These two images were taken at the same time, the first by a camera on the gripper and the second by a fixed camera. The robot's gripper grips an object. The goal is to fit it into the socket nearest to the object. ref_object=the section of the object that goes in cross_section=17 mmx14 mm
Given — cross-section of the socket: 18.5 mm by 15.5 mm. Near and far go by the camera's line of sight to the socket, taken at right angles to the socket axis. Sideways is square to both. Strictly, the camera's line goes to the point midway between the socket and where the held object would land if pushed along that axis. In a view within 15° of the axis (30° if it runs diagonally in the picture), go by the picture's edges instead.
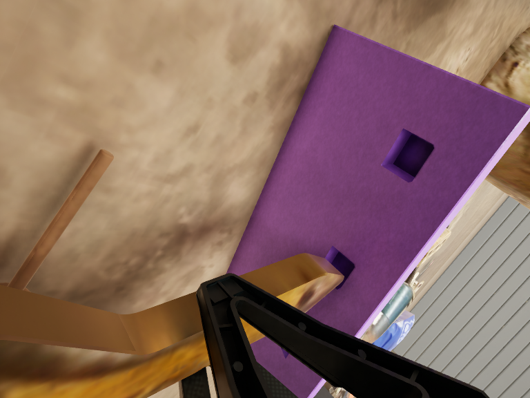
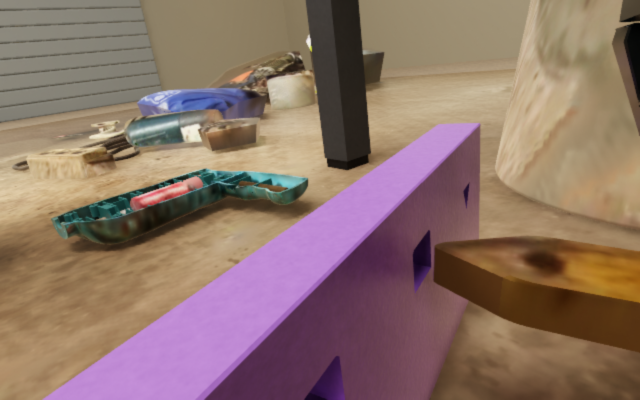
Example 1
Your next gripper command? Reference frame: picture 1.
Tilt the object's rear end 5.1 degrees towards the camera, pivoting on its leading end. Shift the object 2.6 mm away from the camera. Then slide it straight in.

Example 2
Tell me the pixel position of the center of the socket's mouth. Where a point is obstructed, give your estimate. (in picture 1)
[335, 268]

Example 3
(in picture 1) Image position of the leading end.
[335, 269]

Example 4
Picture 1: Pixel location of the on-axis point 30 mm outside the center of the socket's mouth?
[301, 285]

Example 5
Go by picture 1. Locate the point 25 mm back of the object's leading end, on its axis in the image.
[302, 284]

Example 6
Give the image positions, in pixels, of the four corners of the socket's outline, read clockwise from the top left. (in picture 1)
[332, 245], [356, 265], [338, 291], [317, 271]

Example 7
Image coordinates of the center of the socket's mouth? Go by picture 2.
[422, 260]

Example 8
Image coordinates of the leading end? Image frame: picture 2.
[433, 261]

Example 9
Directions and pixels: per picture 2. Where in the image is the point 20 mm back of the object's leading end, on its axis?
[500, 273]

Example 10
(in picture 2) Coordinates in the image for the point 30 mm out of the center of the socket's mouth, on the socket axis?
[521, 275]

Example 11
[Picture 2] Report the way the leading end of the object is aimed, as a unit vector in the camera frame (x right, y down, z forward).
[-0.89, -0.11, 0.45]

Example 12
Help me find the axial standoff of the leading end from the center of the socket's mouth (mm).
4.5

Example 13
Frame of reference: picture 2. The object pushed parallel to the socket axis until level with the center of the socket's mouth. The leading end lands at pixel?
[420, 259]

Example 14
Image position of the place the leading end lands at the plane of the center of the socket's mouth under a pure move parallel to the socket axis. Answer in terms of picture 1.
[339, 266]
